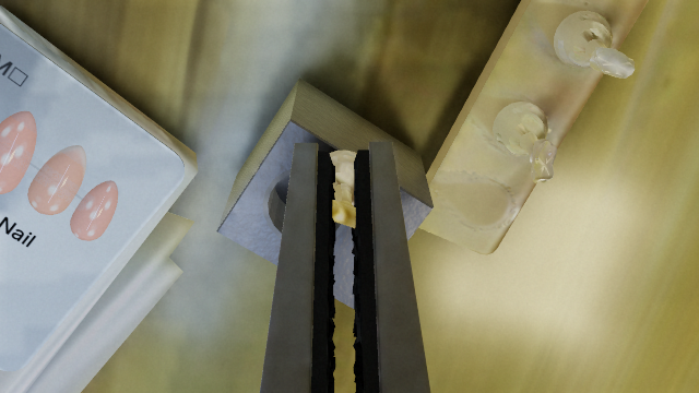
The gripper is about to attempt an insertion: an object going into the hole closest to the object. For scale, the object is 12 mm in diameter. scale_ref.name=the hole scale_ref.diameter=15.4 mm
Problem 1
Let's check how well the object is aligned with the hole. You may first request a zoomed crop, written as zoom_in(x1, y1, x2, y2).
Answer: zoom_in(230, 30, 480, 280)
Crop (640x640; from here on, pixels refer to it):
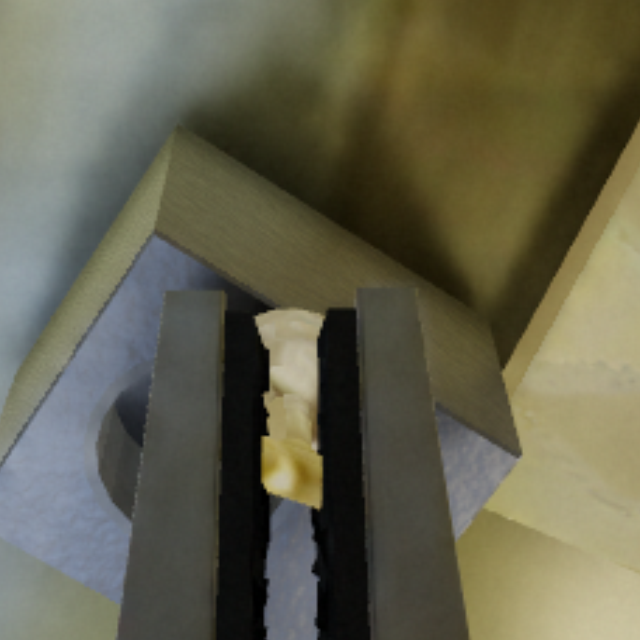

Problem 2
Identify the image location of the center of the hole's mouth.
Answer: [196, 455]

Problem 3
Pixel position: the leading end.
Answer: [289, 384]

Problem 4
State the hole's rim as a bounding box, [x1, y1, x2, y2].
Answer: [97, 363, 295, 544]

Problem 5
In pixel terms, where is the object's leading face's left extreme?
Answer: [209, 379]

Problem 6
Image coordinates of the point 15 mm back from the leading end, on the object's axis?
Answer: [290, 445]

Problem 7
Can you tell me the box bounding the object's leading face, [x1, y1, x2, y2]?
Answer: [210, 308, 368, 459]

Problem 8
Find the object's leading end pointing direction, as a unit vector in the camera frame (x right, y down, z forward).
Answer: [-0.01, -0.30, 0.95]

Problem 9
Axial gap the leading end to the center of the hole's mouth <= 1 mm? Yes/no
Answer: Yes

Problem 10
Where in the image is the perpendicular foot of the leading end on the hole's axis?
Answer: [195, 460]

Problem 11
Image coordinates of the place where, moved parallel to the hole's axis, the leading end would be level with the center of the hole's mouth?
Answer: [289, 380]

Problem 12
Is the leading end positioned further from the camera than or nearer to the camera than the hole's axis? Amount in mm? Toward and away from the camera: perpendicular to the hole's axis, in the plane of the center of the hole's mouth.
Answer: 7 mm nearer

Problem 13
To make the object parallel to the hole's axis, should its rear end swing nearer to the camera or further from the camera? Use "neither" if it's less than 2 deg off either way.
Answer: Further

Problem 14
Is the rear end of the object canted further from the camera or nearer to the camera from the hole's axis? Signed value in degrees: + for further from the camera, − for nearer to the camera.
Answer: -6
